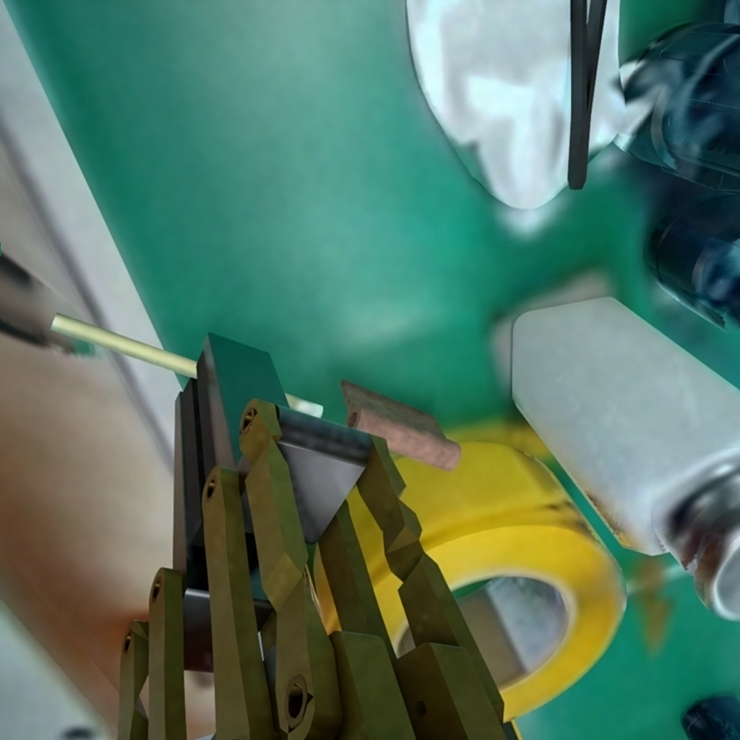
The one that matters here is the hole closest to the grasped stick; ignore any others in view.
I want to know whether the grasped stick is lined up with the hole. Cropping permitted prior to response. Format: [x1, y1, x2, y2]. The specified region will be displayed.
[280, 370, 380, 470]
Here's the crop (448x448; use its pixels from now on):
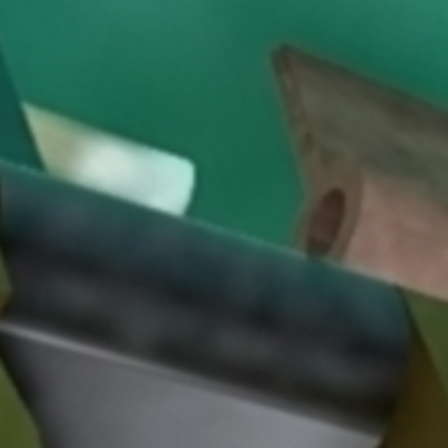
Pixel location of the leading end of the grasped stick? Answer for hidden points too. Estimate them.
(177, 194)
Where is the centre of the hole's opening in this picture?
(326, 223)
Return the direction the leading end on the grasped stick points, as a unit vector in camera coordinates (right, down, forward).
[0.85, 0.33, 0.41]
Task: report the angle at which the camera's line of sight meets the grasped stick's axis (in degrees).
69
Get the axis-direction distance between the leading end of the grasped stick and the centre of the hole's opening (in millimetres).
14.1
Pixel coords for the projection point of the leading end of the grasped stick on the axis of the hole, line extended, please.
(174, 167)
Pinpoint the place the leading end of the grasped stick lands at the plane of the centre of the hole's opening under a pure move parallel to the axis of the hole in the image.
(330, 251)
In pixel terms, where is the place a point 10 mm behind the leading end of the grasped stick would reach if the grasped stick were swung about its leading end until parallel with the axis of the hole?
(64, 152)
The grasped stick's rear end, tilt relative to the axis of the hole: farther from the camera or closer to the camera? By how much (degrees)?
0°
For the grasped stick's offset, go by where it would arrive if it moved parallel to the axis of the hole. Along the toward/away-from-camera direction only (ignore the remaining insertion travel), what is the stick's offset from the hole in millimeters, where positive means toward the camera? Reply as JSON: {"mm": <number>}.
{"mm": 2.7}
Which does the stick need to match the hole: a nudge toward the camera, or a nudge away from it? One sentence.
It needs a nudge away from the camera.
